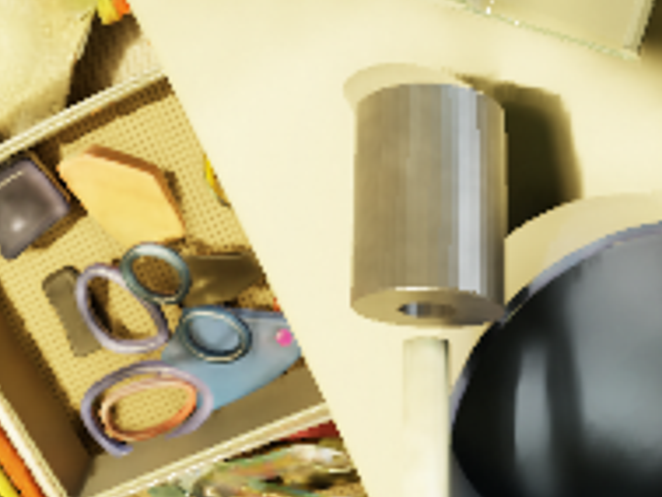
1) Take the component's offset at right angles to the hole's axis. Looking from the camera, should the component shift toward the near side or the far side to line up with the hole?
Far side
